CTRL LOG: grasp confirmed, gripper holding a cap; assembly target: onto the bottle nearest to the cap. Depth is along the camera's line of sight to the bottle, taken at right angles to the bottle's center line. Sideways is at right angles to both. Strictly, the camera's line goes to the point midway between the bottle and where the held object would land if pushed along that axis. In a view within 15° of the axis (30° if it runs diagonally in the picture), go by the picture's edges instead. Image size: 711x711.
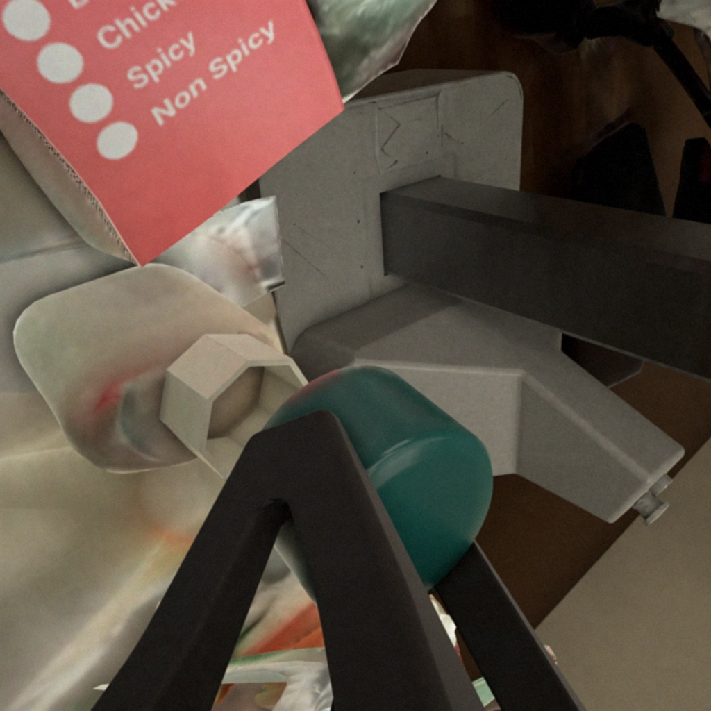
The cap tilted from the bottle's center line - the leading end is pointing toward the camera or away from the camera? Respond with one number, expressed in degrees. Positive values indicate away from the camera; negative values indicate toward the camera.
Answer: 1
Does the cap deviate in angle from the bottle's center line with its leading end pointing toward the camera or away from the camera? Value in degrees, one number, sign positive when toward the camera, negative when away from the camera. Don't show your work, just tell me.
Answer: -1
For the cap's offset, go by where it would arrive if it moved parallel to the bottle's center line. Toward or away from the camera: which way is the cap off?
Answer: Toward the camera
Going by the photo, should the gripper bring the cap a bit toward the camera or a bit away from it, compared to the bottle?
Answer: A bit away from the camera, 9 mm.
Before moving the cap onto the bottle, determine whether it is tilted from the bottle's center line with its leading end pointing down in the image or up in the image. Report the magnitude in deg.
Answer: up, 9°
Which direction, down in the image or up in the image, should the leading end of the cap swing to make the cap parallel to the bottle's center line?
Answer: down
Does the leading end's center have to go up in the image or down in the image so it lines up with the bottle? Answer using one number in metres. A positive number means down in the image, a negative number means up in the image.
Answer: 0.003
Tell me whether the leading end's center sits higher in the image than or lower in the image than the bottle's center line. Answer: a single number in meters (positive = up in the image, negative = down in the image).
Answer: 0.003
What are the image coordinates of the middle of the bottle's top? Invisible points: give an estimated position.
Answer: (259, 420)
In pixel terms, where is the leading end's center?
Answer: (336, 455)
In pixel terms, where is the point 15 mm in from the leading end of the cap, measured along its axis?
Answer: (385, 505)
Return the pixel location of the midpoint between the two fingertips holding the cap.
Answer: (360, 471)
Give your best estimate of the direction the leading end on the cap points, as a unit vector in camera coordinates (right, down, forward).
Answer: [-0.54, -0.44, 0.72]
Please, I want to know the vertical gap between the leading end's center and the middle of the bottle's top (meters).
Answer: 0.032 m
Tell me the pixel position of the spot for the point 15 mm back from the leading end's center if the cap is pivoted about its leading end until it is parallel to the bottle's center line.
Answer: (395, 494)
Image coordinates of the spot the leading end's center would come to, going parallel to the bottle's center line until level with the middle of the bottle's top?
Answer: (241, 391)
